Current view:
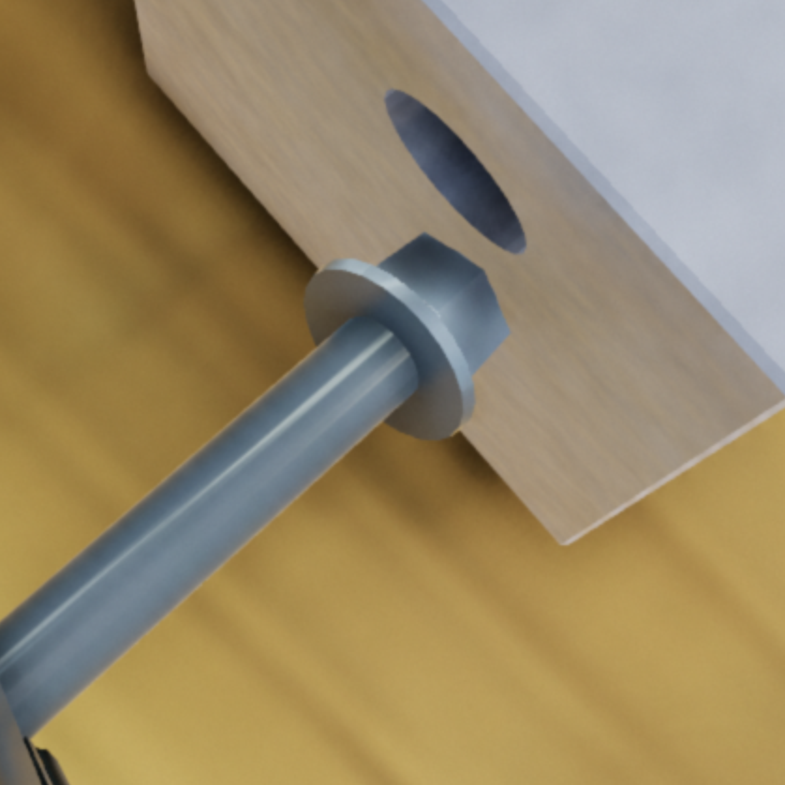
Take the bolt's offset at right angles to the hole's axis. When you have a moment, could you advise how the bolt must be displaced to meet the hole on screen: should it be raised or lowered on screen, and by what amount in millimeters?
Raised, 4.8 mm

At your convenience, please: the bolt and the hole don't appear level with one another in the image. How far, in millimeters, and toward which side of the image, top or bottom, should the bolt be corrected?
Toward the top, 4.8 mm

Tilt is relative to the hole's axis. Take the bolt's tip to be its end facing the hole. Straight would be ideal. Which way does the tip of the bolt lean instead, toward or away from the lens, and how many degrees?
Away from the lens, 20°

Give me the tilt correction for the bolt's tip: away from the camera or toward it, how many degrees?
Toward the camera, 20°

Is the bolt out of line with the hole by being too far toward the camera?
Yes
